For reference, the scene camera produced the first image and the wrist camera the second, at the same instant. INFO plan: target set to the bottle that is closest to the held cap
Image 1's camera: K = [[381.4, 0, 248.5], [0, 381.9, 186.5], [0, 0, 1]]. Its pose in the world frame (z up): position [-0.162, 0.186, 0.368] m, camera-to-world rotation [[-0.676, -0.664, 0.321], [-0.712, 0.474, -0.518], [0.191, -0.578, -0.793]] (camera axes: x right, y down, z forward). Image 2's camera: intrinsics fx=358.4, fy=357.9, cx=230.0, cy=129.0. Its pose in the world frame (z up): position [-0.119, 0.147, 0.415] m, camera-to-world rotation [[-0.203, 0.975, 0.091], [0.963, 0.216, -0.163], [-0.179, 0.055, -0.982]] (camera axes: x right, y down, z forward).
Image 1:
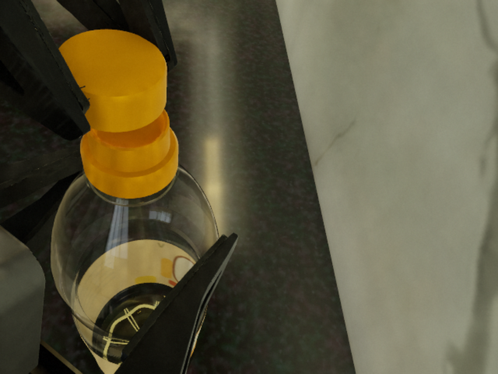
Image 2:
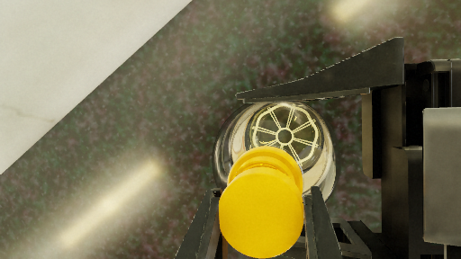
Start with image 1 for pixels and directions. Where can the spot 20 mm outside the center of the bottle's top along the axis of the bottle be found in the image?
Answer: (124, 66)

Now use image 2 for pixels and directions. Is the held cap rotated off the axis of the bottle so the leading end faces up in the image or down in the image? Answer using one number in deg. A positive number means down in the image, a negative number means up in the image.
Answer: 1

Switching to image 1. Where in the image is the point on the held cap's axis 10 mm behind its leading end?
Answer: (112, 68)

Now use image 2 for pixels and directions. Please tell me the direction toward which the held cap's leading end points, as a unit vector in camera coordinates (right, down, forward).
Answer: [0.18, -0.04, 0.98]

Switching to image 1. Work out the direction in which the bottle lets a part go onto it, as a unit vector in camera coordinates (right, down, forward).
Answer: [-0.19, 0.58, 0.79]

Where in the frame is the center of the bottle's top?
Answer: (128, 119)

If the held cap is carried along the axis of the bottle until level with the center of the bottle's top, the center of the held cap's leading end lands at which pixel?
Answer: (117, 116)

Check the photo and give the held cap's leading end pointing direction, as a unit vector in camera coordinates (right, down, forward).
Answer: [-0.20, 0.57, 0.80]

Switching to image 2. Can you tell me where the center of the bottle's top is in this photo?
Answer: (261, 192)

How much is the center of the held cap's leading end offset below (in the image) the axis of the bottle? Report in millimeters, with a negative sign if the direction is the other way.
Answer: 3

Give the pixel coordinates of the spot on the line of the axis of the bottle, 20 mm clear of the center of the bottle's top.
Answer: (255, 206)

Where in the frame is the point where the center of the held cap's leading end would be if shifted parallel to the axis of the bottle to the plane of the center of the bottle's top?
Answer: (264, 201)

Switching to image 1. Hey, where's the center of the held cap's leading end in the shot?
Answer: (115, 95)

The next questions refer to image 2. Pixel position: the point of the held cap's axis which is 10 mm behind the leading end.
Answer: (260, 214)

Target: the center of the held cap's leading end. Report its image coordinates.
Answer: (262, 206)
